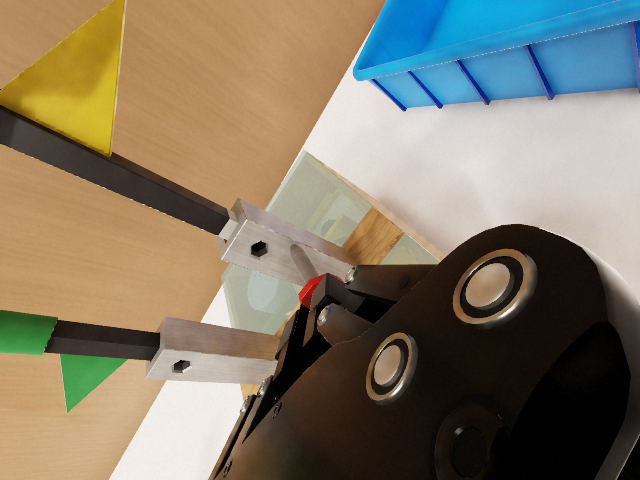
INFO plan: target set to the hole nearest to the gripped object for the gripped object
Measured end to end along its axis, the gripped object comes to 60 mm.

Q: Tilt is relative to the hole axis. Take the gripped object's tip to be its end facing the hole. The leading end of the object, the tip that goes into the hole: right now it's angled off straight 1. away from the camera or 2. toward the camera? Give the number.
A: 2
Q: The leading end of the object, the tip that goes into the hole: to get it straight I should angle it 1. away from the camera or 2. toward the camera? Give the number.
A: 1
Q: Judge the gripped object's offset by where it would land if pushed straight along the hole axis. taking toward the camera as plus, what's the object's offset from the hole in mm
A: -4.8 mm
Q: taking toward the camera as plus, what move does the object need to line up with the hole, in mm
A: +4.8 mm
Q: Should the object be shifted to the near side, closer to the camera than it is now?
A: Yes
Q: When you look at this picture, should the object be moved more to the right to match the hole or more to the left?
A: left
